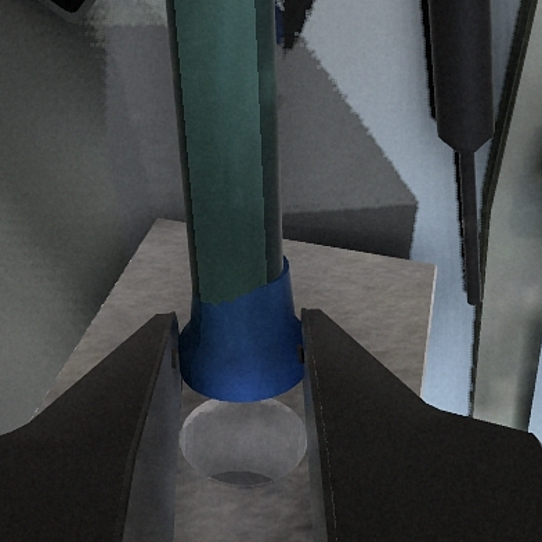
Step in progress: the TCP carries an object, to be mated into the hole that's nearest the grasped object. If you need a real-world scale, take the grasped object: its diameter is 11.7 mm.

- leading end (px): x=244, y=367
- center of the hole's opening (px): x=244, y=437
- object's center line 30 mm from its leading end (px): x=226, y=53
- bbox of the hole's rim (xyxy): [179, 393, 307, 486]
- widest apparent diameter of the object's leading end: 129 px
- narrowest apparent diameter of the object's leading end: 83 px
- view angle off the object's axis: 51°
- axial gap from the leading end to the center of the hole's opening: 10.1 mm
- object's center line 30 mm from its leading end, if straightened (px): x=264, y=56
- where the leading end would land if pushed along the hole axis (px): x=239, y=449
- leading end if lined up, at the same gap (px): x=249, y=356
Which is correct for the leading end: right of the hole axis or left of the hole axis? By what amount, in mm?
left, 0.4 mm
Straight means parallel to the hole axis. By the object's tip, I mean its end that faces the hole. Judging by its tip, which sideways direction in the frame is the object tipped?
Right
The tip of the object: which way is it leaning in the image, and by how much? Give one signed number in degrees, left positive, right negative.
-5°
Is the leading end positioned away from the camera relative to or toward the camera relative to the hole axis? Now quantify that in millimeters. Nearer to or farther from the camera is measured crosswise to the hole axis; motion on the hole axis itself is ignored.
toward, 1.6 mm
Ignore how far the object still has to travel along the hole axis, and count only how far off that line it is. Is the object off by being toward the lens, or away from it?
Toward the lens, 1.6 mm.
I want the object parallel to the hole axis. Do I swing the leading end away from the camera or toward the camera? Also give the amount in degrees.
away, 1°
